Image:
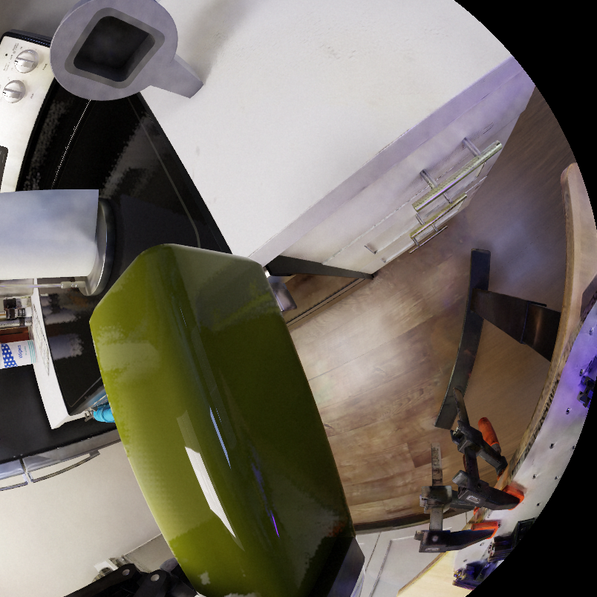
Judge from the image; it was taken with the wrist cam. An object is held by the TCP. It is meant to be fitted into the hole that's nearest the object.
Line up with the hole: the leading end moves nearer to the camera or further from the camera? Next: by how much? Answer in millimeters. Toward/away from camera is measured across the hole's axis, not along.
nearer, 3.5 mm
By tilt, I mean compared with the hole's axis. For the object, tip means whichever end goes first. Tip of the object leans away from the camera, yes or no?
Yes
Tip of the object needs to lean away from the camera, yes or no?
No
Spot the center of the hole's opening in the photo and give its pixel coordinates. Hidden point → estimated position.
(113, 50)
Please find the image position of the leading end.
(172, 286)
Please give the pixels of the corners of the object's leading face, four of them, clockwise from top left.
(150, 237), (261, 258), (183, 311), (86, 316)
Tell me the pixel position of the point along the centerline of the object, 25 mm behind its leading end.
(191, 347)
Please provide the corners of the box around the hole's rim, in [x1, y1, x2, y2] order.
[69, 12, 159, 84]
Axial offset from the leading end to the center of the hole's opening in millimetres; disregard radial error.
Unclear from this far: roughly 233 to 263 mm. A closer look would settle it.
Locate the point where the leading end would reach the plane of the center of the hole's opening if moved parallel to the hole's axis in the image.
(114, 53)
